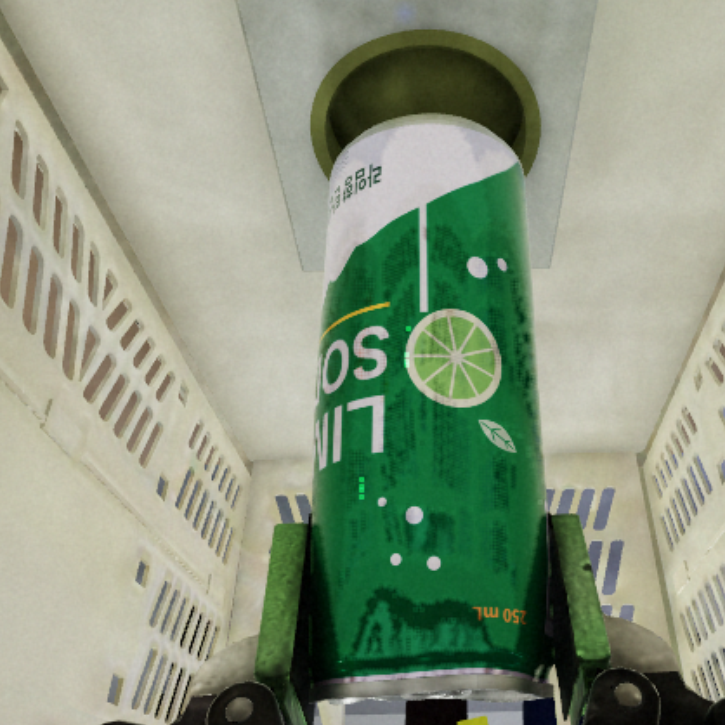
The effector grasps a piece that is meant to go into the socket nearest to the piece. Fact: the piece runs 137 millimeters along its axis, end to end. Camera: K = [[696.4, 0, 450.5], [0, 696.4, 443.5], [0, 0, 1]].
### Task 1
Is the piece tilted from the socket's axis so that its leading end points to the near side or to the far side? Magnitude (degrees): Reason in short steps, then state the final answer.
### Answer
If it were straight, the piece would be seen about 38° from end-on
It's seen about 49° from end-on
Its rear end leans 49 - 38 = 11° to the far side, so its leading end points to the near side
Final answer: 11° to the near side
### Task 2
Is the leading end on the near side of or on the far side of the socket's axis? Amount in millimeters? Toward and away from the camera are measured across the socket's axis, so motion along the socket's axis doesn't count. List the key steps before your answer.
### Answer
Leading end at (428, 173), socket at (426, 141)
Gap along the axis ≈ 6.6 mm
Pushed straight in, it lands at (427, 157)
Its miss has a component of 16.6 px to the far side
Scale that way ≈ 3.15 px/mm
Offset = 16.6 / 3.15 = 5.3 mm
Final answer: 5.3 mm to the far side
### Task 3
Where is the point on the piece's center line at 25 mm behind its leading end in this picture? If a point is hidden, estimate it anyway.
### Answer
(428, 250)
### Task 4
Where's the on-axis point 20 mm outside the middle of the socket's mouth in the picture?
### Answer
(426, 190)
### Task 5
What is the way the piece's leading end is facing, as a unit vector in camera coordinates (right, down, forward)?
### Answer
[-0.02, -0.94, 0.34]
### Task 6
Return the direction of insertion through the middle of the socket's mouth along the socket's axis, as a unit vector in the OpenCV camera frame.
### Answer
[-0.02, -0.86, 0.51]
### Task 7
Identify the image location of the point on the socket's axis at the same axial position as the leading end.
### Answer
(426, 156)
